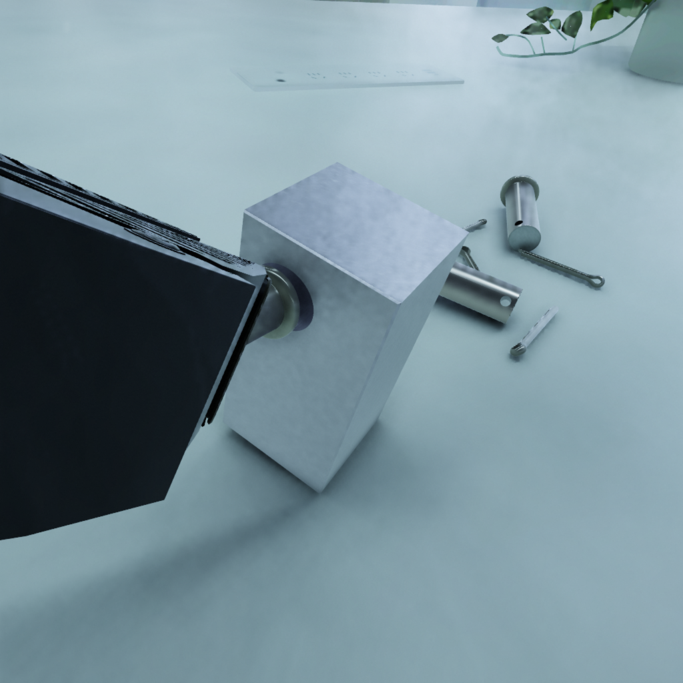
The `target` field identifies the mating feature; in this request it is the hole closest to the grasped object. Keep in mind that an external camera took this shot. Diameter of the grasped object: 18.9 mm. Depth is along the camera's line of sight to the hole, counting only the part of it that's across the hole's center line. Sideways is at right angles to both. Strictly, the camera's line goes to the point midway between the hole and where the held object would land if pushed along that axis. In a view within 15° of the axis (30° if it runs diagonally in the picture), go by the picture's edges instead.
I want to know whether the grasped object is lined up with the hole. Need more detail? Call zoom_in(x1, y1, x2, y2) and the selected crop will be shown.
zoom_in(190, 190, 360, 360)
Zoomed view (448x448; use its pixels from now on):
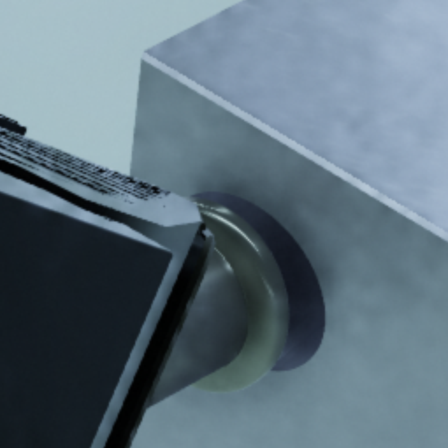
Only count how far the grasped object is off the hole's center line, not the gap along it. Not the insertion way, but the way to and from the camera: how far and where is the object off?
1.3 mm too close to the camera
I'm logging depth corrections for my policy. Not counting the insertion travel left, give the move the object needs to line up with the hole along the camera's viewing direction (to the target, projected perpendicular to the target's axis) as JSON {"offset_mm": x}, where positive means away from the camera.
{"offset_mm": 1.3}
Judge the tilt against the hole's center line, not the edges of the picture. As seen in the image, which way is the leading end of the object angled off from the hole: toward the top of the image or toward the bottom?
bottom
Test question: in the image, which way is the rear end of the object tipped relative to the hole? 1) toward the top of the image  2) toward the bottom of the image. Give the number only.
1
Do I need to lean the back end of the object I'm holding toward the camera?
No.
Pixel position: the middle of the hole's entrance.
(242, 284)
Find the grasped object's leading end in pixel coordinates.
(211, 292)
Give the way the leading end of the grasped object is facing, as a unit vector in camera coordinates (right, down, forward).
[0.52, -0.36, 0.78]
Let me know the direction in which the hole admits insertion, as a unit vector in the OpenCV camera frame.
[0.53, -0.52, 0.67]
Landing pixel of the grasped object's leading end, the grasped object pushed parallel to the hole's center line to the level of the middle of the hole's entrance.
(242, 269)
